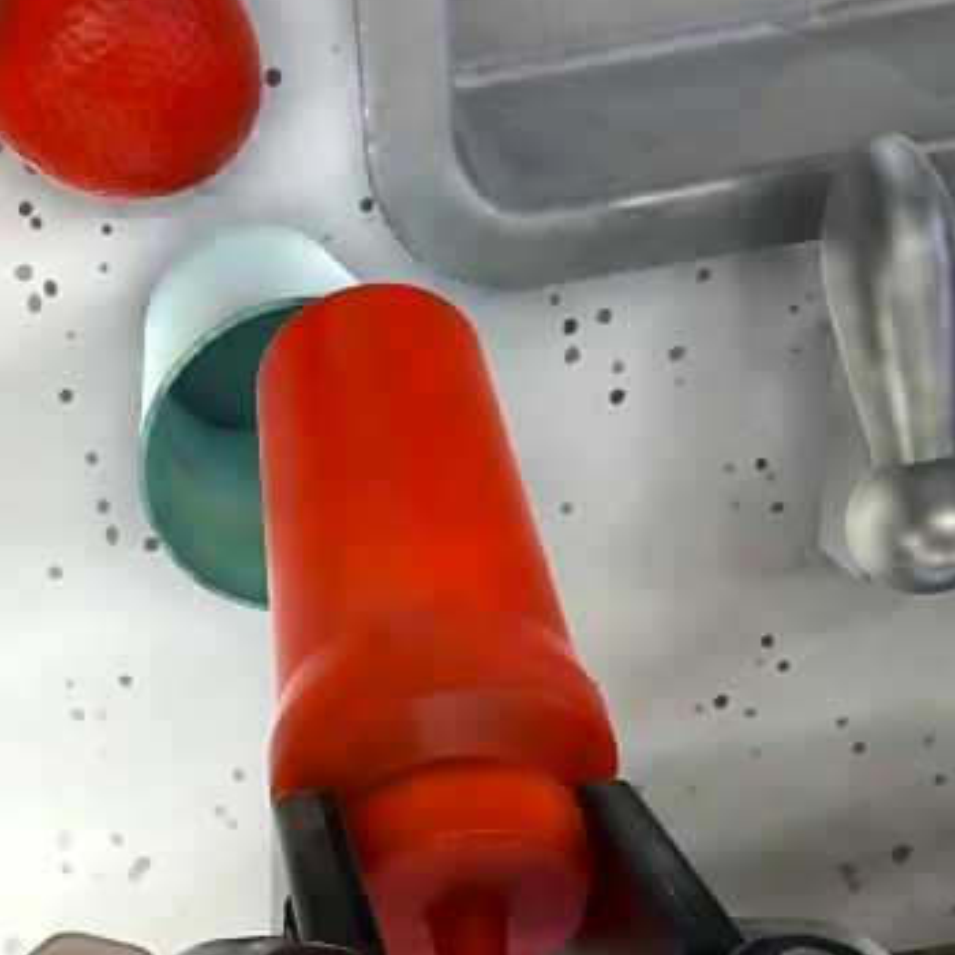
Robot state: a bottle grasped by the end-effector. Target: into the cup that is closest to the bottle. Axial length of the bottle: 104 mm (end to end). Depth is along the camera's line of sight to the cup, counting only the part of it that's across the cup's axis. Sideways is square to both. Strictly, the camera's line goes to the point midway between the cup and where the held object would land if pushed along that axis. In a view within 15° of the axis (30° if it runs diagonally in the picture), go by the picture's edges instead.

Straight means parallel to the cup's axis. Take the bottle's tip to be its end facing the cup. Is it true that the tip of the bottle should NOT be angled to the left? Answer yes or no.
no
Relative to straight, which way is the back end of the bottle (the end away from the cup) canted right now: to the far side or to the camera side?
Far side
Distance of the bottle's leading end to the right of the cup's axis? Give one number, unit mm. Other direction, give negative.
+13.5
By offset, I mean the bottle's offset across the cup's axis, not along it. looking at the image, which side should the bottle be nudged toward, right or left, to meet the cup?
left
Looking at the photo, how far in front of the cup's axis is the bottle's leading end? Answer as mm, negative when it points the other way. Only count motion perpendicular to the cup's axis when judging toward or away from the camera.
+9.5
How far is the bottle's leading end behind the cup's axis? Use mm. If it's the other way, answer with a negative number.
-9.5
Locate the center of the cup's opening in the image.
[302, 464]
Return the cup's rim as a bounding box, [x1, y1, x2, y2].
[146, 307, 457, 605]
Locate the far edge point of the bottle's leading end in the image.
[409, 453]
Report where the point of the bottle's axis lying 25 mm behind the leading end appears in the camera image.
[389, 494]
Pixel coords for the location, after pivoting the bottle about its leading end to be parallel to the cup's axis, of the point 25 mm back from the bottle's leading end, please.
[404, 438]
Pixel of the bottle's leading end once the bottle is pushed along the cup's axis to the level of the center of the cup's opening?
[361, 363]
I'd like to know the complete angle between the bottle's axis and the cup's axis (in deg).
19
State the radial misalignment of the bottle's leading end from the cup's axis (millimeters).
16.5
